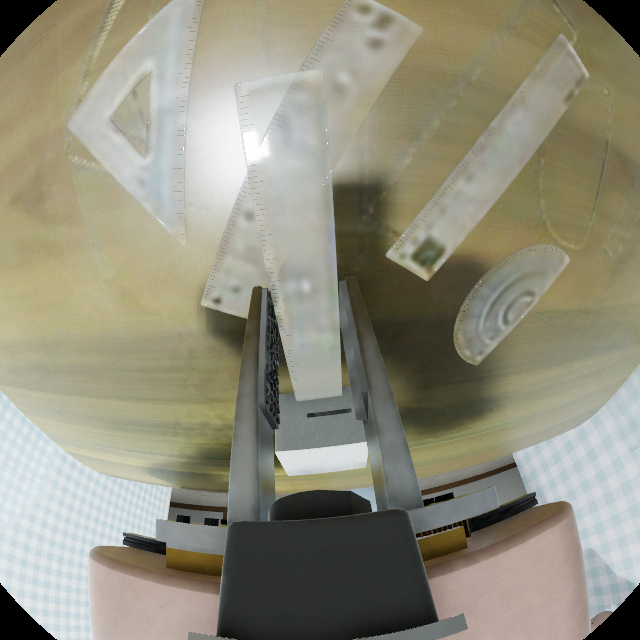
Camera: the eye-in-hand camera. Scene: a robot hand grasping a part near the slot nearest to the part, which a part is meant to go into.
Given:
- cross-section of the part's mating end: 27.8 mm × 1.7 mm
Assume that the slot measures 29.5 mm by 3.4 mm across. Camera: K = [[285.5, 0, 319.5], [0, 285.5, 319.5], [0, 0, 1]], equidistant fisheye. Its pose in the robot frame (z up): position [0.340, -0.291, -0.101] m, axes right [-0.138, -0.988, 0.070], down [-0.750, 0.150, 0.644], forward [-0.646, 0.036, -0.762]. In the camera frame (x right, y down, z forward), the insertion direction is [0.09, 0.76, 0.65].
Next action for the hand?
Shift the part 5.1 mm to the right. Then guide it straight in.

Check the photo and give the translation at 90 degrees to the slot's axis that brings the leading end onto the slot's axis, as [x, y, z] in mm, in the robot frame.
[-0.3, -5.1, -0.2]

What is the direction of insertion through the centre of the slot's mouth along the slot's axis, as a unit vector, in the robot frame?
[-1.00, 0.05, 0.00]

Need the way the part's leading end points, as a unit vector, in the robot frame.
[-1.00, 0.06, 0.00]

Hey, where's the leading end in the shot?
(319, 398)

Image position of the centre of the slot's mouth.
(329, 413)

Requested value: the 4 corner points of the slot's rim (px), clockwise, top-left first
(306, 413), (351, 408), (352, 412), (307, 417)

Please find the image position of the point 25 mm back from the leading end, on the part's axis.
(315, 372)

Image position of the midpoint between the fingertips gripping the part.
(306, 303)

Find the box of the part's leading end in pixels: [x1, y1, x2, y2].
[297, 394, 341, 401]

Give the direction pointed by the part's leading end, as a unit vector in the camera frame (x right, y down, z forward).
[0.08, 0.76, 0.65]

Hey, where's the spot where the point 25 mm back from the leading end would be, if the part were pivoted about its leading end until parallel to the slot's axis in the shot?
(314, 372)

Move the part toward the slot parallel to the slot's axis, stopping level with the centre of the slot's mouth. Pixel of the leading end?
(321, 414)

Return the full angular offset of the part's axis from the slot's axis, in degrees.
1
